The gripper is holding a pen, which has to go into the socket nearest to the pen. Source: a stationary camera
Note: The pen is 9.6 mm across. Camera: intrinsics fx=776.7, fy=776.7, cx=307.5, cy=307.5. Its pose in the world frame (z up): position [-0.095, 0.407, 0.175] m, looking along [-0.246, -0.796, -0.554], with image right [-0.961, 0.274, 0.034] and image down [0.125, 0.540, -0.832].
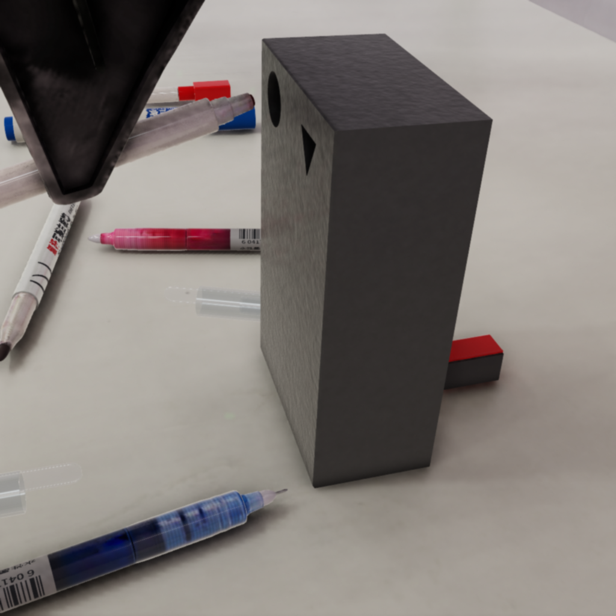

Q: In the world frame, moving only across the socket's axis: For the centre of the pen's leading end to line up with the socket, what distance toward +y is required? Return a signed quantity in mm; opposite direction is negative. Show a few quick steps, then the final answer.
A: Move toward the bottom of the picture ≈ 0.3 mm, along [0.00, 0.33, -0.94]
Move away from the viewer ≈ -0.5 mm, along [0.00, -0.94, -0.33]
y: 0.3 × 0.33 + -0.5 × -0.94 = 0.6 mm
Final answer: 0.6
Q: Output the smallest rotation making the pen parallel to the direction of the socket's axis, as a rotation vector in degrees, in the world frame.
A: [0, -14, -6]
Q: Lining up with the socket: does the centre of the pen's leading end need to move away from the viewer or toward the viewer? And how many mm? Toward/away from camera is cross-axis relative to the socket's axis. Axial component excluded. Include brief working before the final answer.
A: Leading end at (253, 99), socket at (274, 99)
Gap along the axis ≈ 5.8 mm
Pushed straight in, it lands at (273, 98)
Its miss has a component of 0.4 px away from the viewer
Scale that way ≈ 0.81 px/mm
Offset = 0.4 / 0.81 = 0.5 mm
Final answer: 0.5 mm toward
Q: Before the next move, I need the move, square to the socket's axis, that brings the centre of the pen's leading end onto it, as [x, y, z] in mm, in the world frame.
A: [0.0, 0.6, -0.1]
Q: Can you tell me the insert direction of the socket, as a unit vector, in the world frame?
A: [-1.00, 0.00, 0.00]
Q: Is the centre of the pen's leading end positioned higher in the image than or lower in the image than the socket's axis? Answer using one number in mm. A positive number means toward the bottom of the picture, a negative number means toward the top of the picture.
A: -0.3
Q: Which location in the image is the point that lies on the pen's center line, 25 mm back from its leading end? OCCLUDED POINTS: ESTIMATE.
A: (170, 129)
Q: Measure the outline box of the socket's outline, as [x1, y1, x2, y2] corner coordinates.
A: [267, 70, 280, 127]
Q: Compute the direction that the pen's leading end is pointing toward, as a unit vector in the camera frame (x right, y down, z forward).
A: [0.91, -0.38, 0.19]
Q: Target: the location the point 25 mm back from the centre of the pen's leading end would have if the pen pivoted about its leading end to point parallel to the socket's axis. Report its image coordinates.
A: (164, 105)
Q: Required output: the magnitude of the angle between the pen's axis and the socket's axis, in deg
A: 15
